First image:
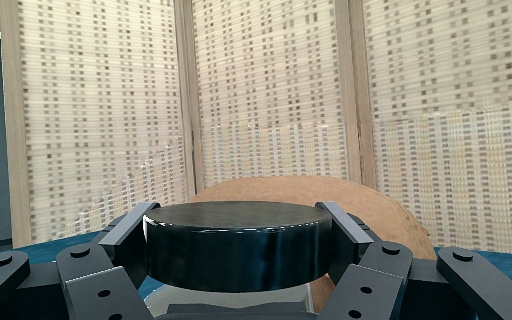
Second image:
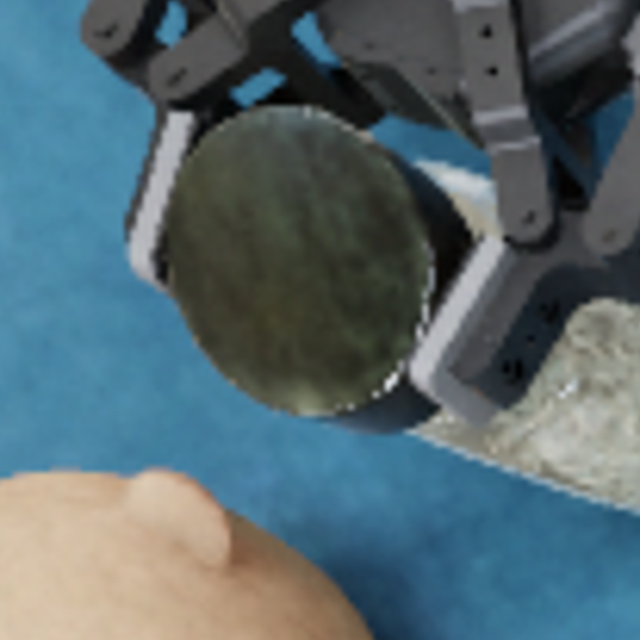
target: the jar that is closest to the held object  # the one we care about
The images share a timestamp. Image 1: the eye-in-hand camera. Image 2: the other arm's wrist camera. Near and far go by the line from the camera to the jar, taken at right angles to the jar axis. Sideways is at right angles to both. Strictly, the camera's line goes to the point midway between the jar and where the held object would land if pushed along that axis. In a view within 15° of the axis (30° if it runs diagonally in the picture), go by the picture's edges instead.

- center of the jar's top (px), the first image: (227, 290)
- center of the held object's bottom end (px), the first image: (238, 260)
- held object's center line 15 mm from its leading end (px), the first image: (238, 217)
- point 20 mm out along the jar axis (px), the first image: (221, 232)
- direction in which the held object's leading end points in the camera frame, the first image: [0.00, 1.00, 0.01]
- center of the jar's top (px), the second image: (408, 299)
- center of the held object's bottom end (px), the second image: (359, 291)
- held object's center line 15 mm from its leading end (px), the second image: (305, 267)
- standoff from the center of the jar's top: 9.3 mm
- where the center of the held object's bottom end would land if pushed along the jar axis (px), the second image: (387, 303)
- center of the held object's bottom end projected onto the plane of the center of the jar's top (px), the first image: (240, 286)

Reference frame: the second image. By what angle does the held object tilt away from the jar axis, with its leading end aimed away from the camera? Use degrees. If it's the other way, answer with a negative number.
-5

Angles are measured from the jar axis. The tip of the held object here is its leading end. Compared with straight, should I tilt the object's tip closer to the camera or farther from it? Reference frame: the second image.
Farther from the camera.

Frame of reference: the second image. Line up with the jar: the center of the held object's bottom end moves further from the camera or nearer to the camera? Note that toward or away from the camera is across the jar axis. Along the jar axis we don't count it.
nearer

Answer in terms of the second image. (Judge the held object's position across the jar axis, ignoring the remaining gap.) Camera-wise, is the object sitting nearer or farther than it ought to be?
farther

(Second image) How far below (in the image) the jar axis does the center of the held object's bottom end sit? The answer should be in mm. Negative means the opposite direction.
2.9

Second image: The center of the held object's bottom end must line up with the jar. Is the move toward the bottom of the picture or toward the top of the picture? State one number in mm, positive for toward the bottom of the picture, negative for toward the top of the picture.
-2.9
